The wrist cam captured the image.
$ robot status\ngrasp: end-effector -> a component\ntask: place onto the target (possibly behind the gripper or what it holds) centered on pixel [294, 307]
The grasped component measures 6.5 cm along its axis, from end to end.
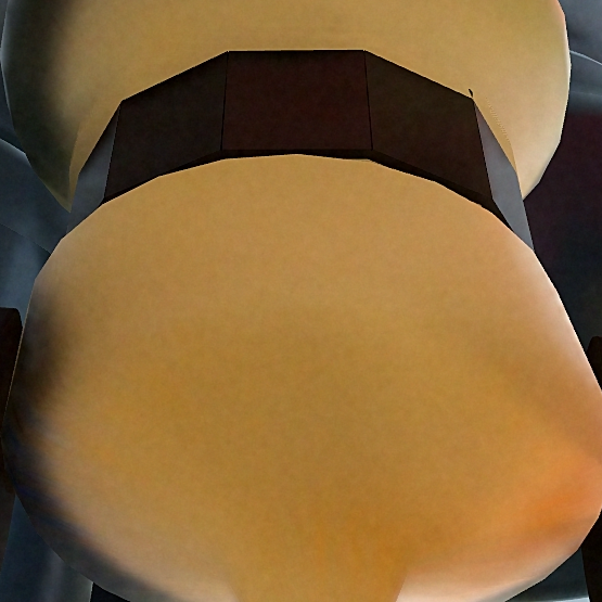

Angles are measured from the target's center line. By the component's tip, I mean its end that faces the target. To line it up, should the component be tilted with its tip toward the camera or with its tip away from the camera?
Tilt it 9.4° with its tip toward the camera.
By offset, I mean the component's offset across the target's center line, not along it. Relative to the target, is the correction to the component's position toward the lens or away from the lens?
Toward the lens
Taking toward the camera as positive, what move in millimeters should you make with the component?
2 mm
